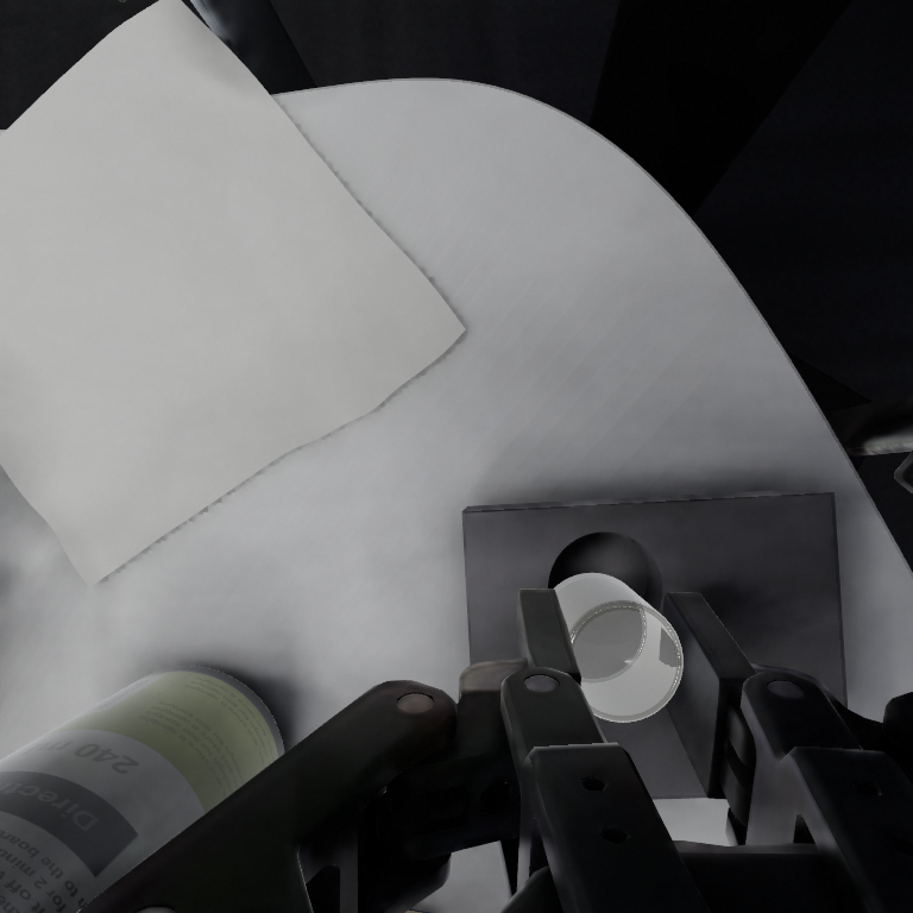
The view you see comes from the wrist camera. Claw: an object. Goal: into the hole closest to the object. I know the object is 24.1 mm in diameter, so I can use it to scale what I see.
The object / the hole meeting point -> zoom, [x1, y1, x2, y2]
[400, 440, 710, 750]
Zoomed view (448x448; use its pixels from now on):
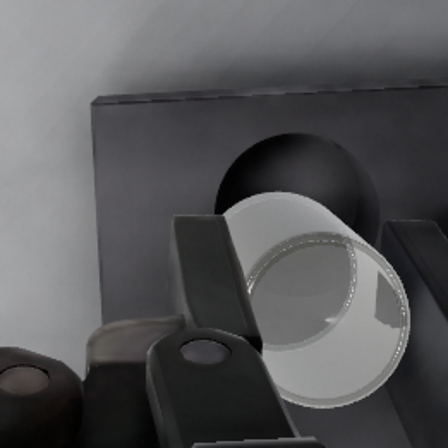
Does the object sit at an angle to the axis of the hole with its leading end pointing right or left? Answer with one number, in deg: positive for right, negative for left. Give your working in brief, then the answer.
Leading end at [278, 271]
30 mm back along its center line: [316, 313]
If it were straight, that would be at [301, 315]
The difference has a component of 14.8 px right
At about 7.93 px/mm, that's 14.8 / 7.93 = 1.9 mm
Its tail end leans asin(1.9 / 30) = 4° that way, so its leading end points left
Final answer: -4
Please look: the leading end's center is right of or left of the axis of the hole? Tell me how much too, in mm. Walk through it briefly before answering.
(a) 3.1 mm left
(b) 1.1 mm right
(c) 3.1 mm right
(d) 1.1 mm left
Leading end at [278, 271], hole at [297, 215]
Gap along the axis ≈ 2.1 mm
Pushed straight in, it lands at [276, 268]
Its miss has a component of 20.4 px left
Scale that way ≈ 6.58 px/mm
Offset = 20.4 / 6.58 = 3.1 mm
Final answer: a
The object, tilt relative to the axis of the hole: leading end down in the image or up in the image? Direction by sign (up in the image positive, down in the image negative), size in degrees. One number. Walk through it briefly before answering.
Leading end at [278, 271]
30 mm back along its center line: [316, 313]
If it were straight, that would be at [301, 315]
The difference has a component of 1.4 px up in the image
At about 7.89 px/mm, that's 1.4 / 7.89 = 0.2 mm
Its tail end leans asin(0.2 / 30) = 0° that way
Final answer: 0
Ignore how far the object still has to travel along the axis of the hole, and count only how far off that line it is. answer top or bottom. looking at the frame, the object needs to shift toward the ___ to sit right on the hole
top
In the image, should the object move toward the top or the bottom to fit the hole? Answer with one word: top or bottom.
top
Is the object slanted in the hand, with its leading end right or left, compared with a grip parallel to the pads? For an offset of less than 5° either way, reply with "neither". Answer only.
neither
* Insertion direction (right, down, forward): [0.06, 0.02, 1.00]
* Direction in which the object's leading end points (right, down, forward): [0.00, 0.02, 1.00]
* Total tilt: 4°
